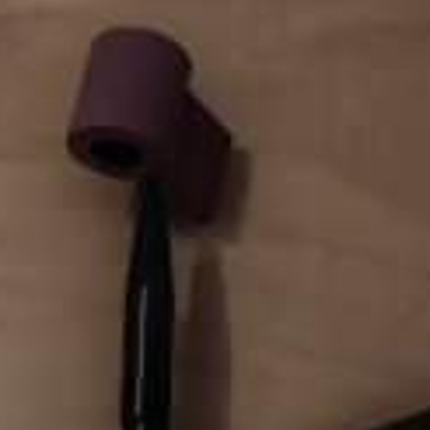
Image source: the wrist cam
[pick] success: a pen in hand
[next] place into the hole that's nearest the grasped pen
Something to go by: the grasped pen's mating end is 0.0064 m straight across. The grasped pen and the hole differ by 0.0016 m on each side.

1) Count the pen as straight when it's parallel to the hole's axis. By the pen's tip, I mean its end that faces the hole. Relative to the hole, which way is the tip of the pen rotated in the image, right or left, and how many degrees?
Left, 12 degrees
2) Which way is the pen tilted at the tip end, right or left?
Left
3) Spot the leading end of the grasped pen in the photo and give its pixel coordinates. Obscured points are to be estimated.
(152, 177)
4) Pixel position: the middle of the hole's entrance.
(116, 154)
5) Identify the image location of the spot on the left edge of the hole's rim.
(87, 147)
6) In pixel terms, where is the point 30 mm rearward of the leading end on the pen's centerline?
(148, 356)
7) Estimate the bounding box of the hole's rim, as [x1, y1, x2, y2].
[88, 138, 145, 169]
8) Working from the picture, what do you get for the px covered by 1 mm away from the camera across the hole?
2.9
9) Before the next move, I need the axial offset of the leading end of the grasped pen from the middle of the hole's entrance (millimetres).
2.1 mm
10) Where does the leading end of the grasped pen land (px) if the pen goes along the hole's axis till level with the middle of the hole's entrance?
(155, 165)
